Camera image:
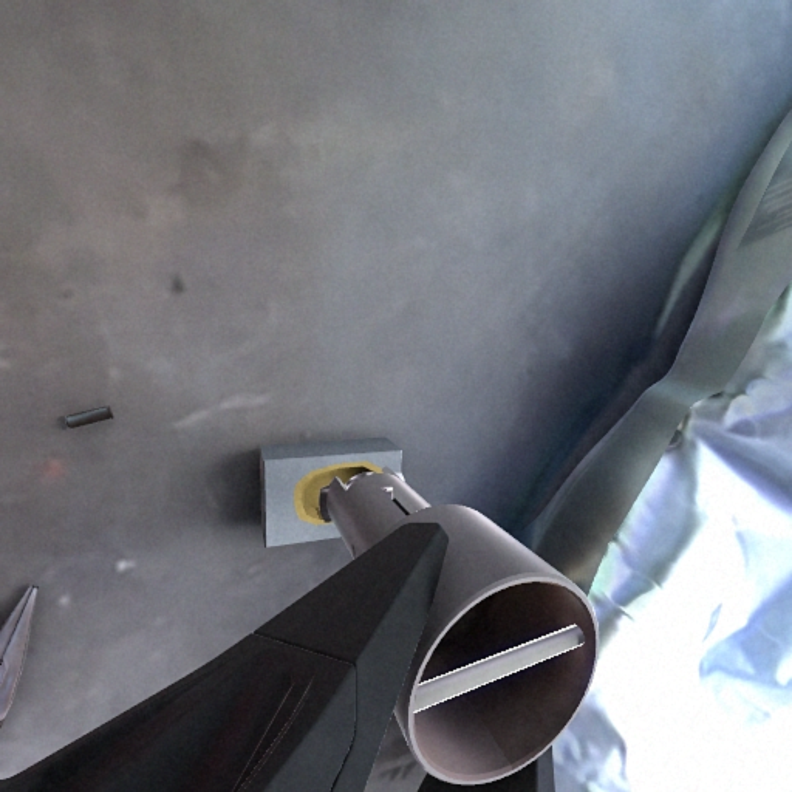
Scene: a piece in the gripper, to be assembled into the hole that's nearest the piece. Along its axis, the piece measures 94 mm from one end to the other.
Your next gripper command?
Shift the piece 2 mm left and 11 mm down in the image. Then slide it straight in.
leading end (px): (362, 494)
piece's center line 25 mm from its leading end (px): (384, 522)
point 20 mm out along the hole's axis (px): (353, 512)
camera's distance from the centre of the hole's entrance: 20.3 cm
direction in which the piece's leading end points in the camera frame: [-0.36, -0.17, 0.92]
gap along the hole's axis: 29 mm
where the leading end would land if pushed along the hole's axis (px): (344, 469)
